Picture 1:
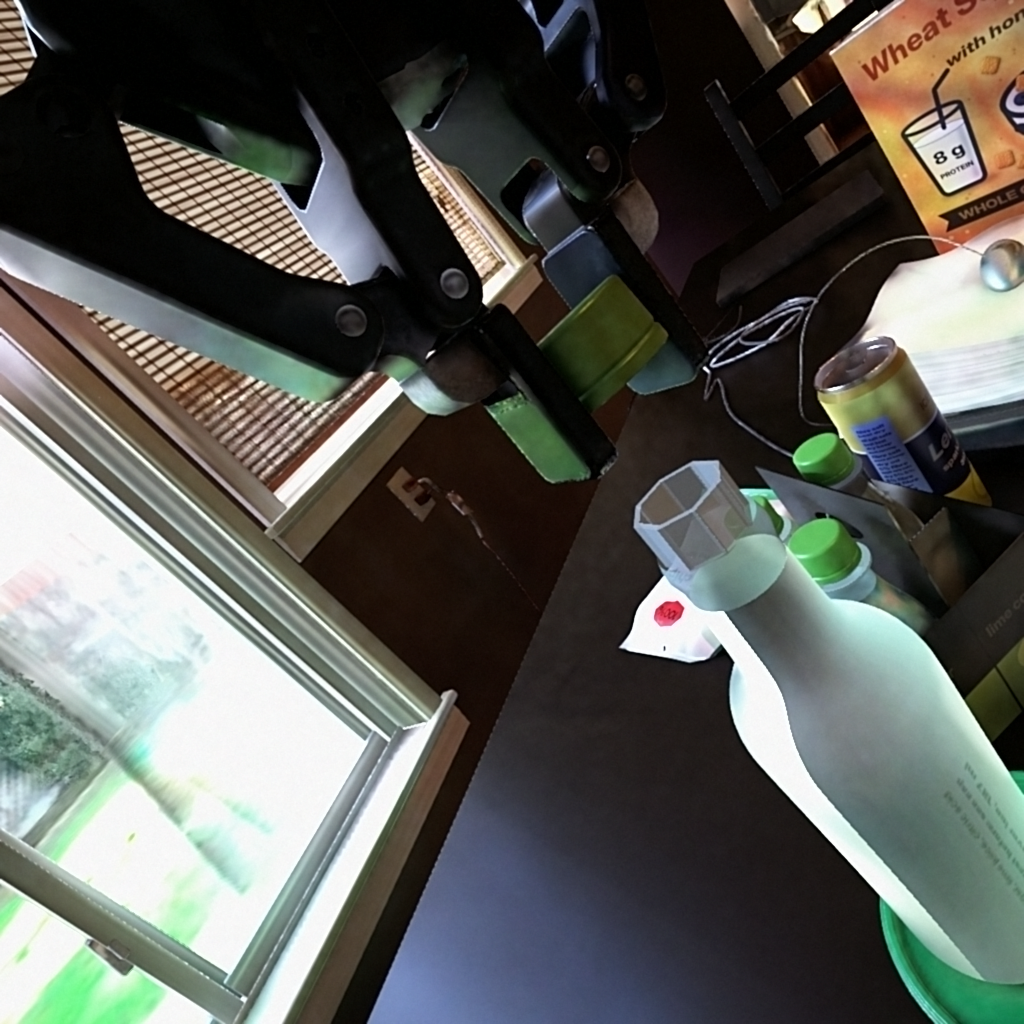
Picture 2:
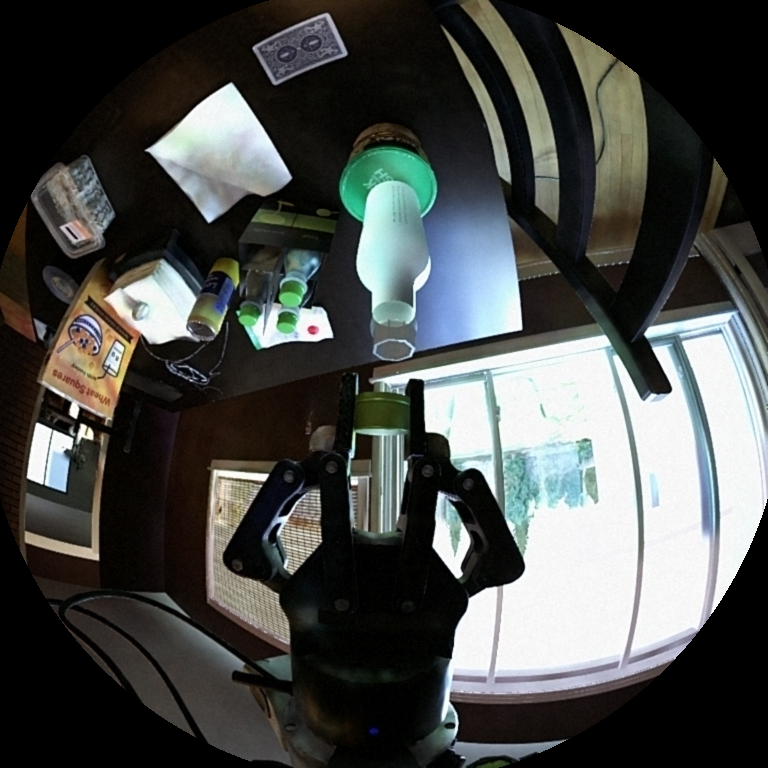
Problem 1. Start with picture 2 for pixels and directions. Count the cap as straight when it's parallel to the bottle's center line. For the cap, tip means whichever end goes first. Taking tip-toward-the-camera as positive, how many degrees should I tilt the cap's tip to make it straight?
-8 degrees

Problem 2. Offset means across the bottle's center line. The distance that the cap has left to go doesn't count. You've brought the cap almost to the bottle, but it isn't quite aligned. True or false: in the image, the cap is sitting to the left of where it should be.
True

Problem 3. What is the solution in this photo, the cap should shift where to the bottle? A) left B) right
B
